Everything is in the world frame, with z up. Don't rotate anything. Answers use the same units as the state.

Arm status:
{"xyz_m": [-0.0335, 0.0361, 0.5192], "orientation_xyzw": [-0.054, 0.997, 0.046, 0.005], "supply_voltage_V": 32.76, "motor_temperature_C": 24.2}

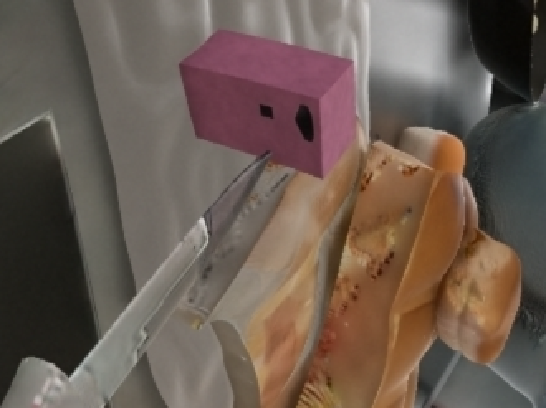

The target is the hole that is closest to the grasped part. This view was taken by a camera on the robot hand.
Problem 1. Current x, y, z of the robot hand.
[-0.0335, 0.0361, 0.5192]
